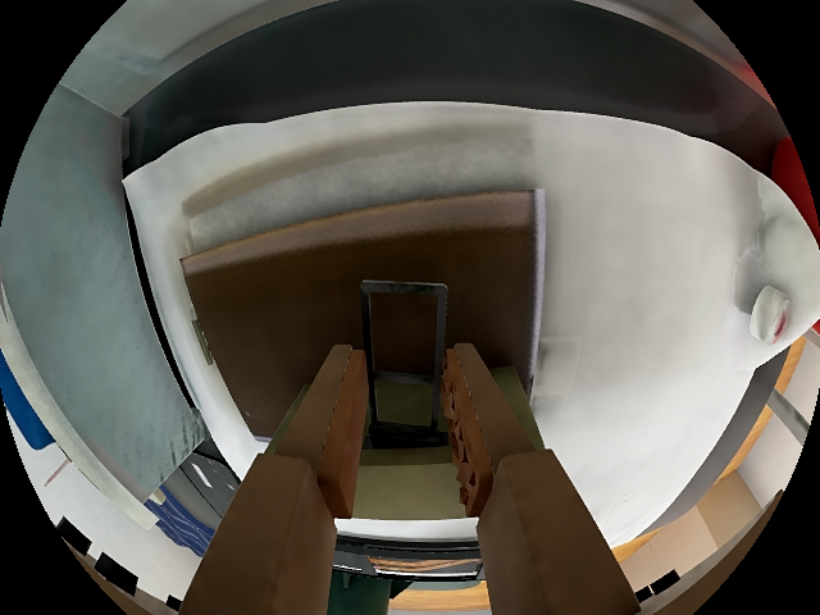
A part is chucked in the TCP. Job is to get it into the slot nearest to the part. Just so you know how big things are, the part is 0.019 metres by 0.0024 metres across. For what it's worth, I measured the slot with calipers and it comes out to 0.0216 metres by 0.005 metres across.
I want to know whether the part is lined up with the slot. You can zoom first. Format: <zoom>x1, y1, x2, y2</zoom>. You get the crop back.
<zoom>260, 240, 530, 510</zoom>
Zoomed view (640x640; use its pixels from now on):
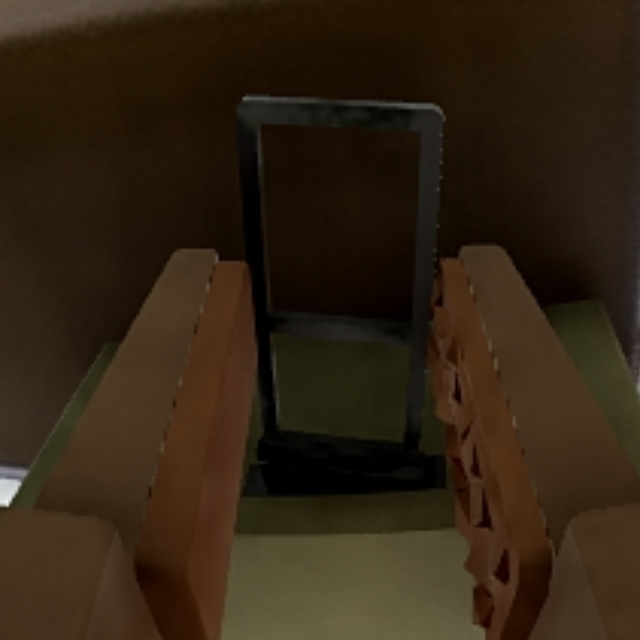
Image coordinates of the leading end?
[340, 464]
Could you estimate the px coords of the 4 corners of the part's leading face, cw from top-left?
[262, 446], [424, 464], [423, 480], [257, 461]
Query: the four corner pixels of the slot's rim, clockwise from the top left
[258, 465], [435, 456], [436, 487], [250, 495]
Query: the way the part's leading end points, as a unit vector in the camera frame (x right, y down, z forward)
[0.00, 0.92, 0.39]
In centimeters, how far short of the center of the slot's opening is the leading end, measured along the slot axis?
0.2 cm
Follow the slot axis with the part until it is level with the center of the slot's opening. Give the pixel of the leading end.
[344, 478]
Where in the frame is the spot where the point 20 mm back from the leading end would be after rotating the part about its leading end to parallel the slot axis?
[304, 325]
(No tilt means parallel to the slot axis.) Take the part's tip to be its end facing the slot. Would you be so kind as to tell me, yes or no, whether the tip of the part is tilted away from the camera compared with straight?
Yes
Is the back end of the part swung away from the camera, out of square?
No
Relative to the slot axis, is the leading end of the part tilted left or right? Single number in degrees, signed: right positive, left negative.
-9
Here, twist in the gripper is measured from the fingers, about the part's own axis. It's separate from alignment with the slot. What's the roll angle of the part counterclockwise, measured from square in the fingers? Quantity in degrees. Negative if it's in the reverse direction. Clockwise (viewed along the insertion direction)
-10
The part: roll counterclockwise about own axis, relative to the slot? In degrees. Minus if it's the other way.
-4
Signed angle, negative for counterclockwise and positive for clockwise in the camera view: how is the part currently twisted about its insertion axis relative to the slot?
4°
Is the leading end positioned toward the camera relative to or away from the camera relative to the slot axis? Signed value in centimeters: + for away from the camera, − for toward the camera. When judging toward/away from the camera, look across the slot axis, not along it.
0.0
